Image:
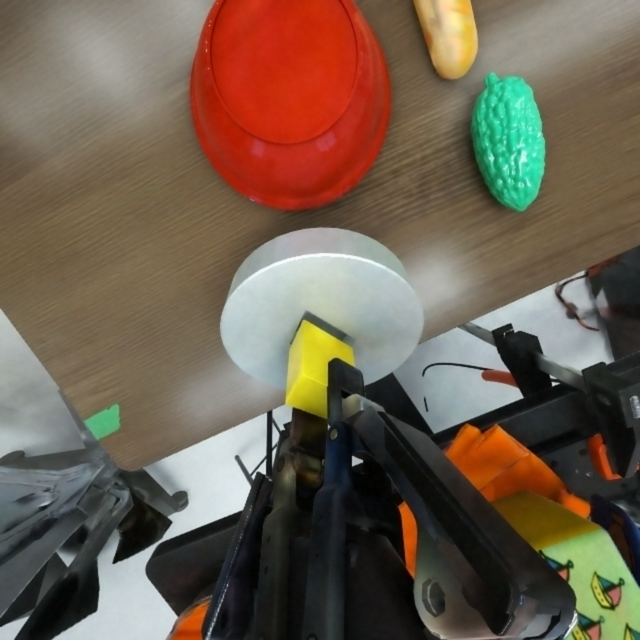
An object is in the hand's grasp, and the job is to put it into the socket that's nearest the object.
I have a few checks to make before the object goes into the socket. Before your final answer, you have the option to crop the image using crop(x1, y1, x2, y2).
crop(240, 270, 420, 450)
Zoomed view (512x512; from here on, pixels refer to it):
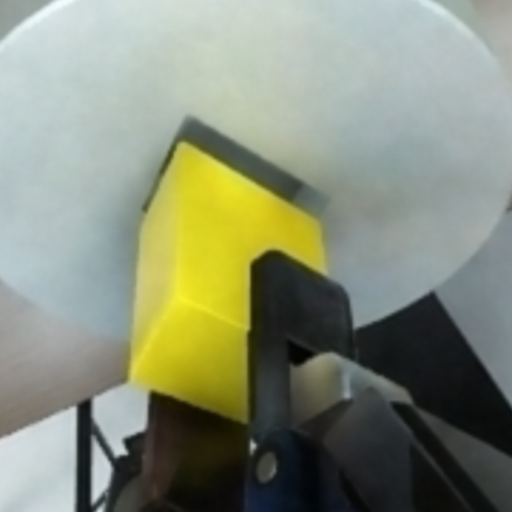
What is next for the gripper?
Shift the object 1.6 mm right and 3.8 mm to the near side. Then push it straight in.
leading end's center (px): (229, 223)
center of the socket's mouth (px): (236, 204)
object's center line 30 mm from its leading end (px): (233, 340)
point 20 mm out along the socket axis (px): (240, 278)
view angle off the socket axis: 49°
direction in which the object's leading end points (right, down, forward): [-0.02, -0.68, 0.73]
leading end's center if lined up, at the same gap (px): (236, 212)
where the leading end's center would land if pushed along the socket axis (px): (229, 216)
